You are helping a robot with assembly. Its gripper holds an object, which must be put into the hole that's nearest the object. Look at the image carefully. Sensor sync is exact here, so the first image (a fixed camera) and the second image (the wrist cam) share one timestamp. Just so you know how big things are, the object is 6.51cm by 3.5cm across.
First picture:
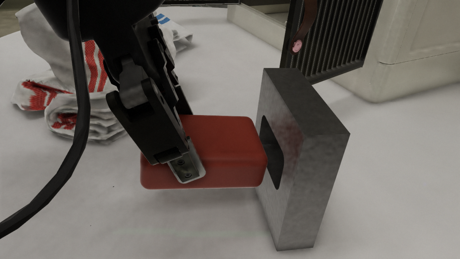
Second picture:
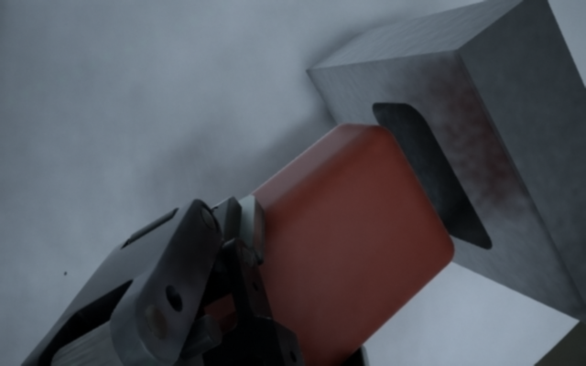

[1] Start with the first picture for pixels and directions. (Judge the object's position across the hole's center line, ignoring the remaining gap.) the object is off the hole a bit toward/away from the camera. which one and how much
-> away, 3.6 mm
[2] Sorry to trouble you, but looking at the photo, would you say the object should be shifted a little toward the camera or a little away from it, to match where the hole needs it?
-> toward
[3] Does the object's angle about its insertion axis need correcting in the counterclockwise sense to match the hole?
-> Yes.
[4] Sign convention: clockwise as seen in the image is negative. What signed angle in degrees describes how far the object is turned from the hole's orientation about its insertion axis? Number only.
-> -3
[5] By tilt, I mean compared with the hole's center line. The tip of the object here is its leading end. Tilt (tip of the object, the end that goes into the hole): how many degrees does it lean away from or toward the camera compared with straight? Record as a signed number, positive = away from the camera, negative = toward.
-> 3°
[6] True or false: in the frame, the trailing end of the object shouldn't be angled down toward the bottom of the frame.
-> False
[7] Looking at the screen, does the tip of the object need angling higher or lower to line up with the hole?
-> Higher
